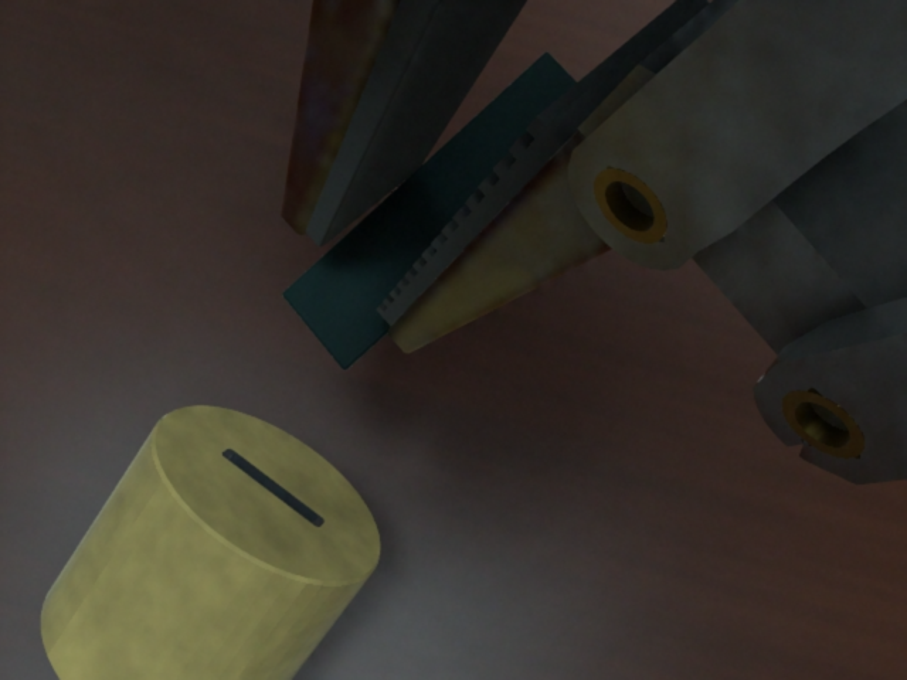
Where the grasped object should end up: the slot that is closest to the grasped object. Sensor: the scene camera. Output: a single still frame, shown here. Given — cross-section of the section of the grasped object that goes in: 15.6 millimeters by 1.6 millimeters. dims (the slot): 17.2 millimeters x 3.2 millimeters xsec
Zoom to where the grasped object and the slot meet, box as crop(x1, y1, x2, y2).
crop(80, 0, 640, 560)
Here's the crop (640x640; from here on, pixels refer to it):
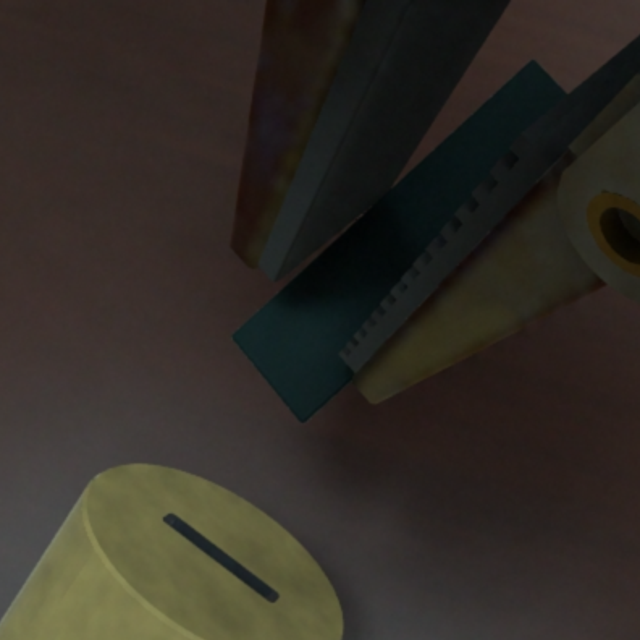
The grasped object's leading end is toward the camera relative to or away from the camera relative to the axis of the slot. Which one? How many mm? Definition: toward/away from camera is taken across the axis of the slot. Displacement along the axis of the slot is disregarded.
Toward, 2.3 mm
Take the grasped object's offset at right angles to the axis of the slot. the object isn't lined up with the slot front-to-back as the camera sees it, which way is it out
forward, toward the camera
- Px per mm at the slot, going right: 7.1
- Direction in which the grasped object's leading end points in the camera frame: [-0.74, 0.66, 0.09]
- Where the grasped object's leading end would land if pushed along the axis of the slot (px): [165, 530]
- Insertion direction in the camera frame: [-0.57, 0.79, 0.24]
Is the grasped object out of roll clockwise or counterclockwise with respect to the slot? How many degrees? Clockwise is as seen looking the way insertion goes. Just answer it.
Clockwise, 11°
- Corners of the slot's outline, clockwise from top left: [168, 524], [177, 517], [273, 590], [266, 598]
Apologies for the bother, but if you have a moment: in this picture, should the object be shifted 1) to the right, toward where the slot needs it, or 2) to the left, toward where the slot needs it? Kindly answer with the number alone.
1
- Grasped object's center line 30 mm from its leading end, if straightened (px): [394, 190]
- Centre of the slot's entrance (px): [221, 557]
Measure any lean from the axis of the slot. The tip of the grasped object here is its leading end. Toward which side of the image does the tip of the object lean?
Left
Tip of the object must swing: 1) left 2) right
2
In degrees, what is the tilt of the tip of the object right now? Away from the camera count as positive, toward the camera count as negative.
-8°
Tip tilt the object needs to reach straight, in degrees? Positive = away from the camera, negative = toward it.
+8°
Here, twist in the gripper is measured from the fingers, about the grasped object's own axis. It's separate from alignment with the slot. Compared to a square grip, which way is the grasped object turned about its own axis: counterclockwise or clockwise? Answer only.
Clockwise
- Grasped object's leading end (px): [266, 380]
